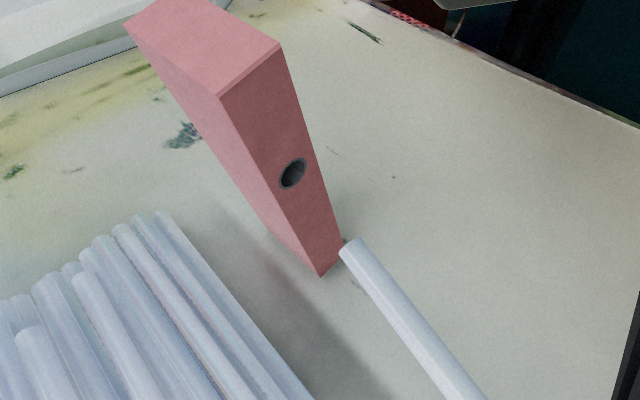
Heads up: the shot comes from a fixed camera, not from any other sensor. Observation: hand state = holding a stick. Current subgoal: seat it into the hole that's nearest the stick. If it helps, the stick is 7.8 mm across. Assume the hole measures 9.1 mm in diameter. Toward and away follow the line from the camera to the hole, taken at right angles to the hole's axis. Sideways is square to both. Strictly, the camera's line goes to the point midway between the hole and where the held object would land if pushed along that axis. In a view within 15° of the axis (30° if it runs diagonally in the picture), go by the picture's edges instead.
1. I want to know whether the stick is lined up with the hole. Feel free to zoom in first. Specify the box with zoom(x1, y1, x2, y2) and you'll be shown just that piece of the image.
zoom(230, 110, 450, 330)
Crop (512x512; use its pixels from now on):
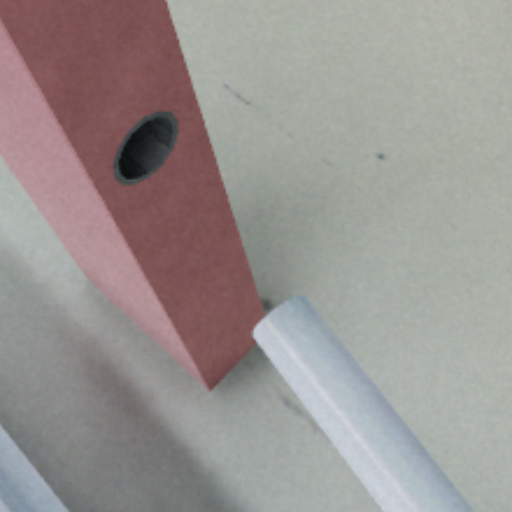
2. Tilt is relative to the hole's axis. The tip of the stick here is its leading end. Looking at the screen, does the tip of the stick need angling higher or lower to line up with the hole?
Lower
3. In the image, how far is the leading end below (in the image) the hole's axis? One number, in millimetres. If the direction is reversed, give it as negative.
5.4
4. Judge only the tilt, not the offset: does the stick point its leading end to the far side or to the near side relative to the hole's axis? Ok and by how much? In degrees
7.2 degrees to the near side
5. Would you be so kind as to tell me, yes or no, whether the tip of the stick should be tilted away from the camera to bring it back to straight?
Yes
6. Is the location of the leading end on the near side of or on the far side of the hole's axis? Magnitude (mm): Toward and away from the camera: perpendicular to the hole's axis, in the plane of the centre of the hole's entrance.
5.5 mm to the far side
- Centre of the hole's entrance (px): (146, 148)
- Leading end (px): (277, 314)
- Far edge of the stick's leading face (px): (283, 317)
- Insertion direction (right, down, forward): [-0.70, -0.56, 0.44]
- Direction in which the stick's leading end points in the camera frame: [-0.58, -0.75, 0.32]
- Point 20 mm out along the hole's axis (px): (264, 242)
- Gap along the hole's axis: 24.7 mm
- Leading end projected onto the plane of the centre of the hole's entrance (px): (136, 196)
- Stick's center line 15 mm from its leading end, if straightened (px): (378, 398)
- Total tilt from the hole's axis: 14.6 degrees
